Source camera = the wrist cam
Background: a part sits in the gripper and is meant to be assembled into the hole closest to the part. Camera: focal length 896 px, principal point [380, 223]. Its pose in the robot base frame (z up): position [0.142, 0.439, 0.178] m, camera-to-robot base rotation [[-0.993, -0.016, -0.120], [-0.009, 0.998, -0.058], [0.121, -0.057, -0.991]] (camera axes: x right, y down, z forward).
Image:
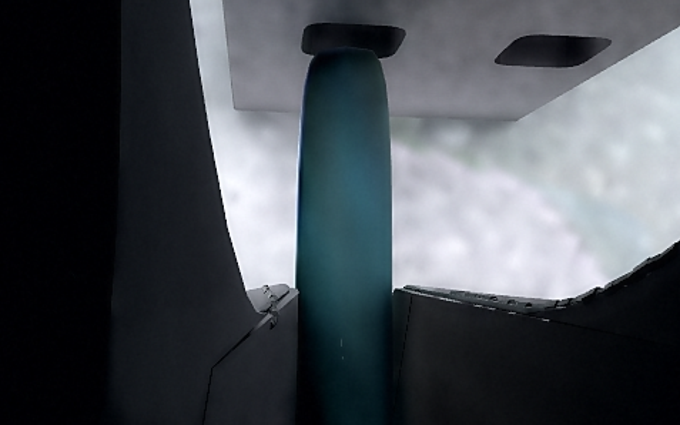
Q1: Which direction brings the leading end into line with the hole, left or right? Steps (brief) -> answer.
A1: Leading end at [346, 56], hole at [351, 42]
Gap along the axis ≈ 0.6 mm
Pushed straight in, it lands at [346, 52]
Its miss has a component of 4.6 px left
Scale that way ≈ 7.11 px/mm
Offset = 4.6 / 7.11 = 0.6 mm
Answer: right

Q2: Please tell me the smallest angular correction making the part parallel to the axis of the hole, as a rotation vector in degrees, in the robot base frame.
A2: [-10, 0, 0]

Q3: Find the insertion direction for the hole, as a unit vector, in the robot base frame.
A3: [-0.01, -1.00, 0.00]

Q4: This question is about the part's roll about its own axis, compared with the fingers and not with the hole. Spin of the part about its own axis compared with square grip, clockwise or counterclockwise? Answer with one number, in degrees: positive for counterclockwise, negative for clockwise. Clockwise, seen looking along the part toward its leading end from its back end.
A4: 4

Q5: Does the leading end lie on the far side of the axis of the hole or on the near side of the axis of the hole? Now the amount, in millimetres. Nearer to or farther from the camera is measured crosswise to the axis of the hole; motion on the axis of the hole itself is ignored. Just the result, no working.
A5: far side, 5.9 mm

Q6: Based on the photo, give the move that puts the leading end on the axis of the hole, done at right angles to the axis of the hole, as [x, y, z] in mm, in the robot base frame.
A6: [-0.2, 0.0, 5.9]

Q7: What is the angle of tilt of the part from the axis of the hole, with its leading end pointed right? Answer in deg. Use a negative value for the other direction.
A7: 0

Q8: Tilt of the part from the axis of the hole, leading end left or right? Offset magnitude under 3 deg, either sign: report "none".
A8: none

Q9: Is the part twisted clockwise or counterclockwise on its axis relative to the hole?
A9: counterclockwise

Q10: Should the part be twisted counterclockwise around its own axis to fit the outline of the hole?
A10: no

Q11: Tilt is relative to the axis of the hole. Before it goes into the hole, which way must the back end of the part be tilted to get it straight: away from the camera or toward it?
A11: The back end must be tilted 10° away from the camera.
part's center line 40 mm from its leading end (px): [344, 335]
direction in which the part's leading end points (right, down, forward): [0.00, -0.97, 0.23]
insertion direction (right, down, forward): [0.01, -1.00, 0.06]
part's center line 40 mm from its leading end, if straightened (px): [342, 336]
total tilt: 10 deg
